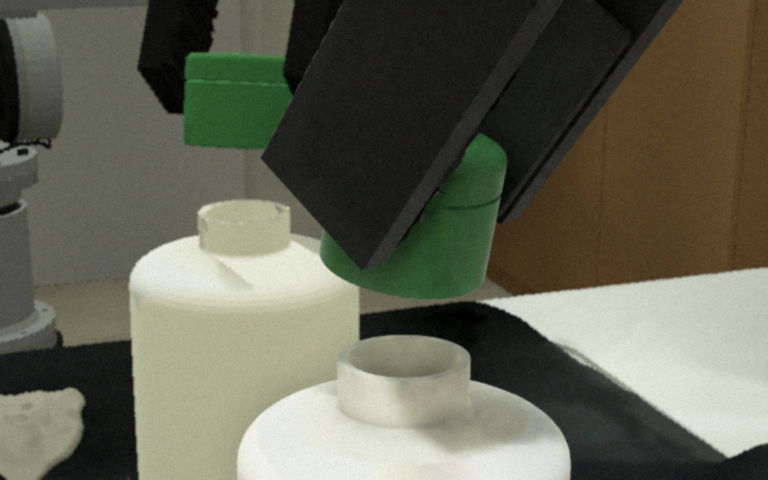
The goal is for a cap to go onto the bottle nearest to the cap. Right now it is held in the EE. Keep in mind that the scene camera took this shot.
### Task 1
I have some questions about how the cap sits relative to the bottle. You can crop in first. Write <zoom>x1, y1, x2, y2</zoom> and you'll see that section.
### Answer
<zoom>310, 210, 570, 470</zoom>
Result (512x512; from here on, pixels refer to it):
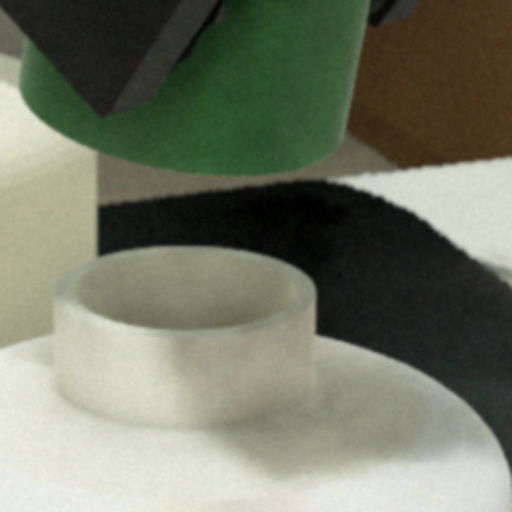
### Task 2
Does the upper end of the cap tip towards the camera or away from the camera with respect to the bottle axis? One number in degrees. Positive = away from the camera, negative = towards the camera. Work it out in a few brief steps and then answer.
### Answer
If it were straight, the cap would be seen about 73° from end-on
It's seen about 68° from end-on
Its upper end leans 73 - 68 = 5° towards the camera, so its lower end points away from the camera
=> -5
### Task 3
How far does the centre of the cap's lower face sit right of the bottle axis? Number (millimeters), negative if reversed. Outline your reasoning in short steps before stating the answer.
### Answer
Lower end at (181, 107), bottle at (184, 288)
Gap along the axis ≈ 18.8 mm
Pushed straight on, it lands at (180, 289)
Its miss has a component of 4.0 px left
Scale that way ≈ 10.06 px/mm
Offset = 4.0 / 10.06 = 0.4 mm
=> -0.4
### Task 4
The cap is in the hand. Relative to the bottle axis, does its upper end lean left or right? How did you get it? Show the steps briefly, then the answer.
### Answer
Lower end at (181, 107)
10 mm back along its center line: (197, 12)
If it were straight, that would be at (182, 8)
The difference has a component of 15.3 px right
At about 10.43 px/mm, that's 15.3 / 10.43 = 1.5 mm
Its upper end leans asin(1.5 / 10) = 9° that way, so its lower end points left
=> Right
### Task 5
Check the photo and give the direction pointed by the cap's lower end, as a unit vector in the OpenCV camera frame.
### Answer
[-0.15, 0.92, 0.36]
